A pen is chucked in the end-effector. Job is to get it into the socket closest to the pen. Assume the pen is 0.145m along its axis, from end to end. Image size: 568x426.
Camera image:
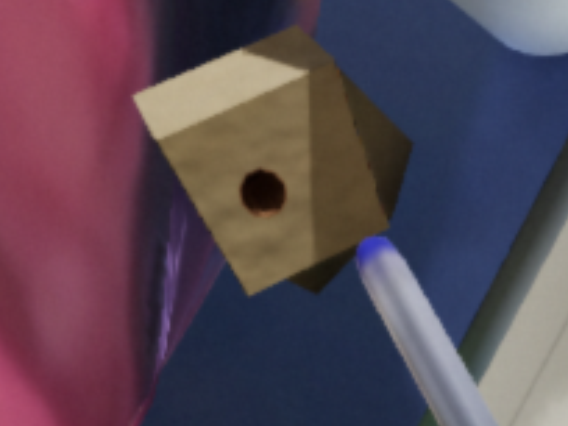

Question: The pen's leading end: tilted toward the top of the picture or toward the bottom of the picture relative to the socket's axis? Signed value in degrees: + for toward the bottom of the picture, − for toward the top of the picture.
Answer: -19
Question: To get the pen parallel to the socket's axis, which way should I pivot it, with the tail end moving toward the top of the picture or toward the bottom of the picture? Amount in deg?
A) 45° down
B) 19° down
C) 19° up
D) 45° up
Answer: C
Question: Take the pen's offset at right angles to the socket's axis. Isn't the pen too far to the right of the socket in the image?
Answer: Yes
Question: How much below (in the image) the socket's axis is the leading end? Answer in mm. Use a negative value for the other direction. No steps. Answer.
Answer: -2.0
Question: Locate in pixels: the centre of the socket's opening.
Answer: (263, 193)
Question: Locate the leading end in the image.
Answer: (370, 247)
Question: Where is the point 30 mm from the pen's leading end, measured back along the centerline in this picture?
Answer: (439, 372)
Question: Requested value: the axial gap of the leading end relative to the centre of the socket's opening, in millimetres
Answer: 35.3 mm
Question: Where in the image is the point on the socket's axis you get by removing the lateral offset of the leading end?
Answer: (316, 272)
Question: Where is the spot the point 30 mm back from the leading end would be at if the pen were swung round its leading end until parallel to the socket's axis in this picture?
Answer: (439, 331)
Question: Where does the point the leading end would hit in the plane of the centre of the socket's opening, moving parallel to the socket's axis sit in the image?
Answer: (310, 173)
